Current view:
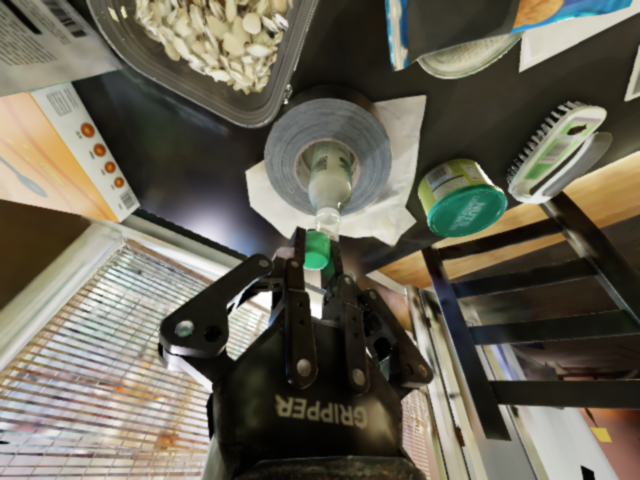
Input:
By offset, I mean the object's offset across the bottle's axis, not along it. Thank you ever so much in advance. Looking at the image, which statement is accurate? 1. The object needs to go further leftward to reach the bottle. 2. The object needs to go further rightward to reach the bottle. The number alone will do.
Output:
2
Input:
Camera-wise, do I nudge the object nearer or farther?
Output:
farther
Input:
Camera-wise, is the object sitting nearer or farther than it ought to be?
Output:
nearer
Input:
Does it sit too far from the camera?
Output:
No.
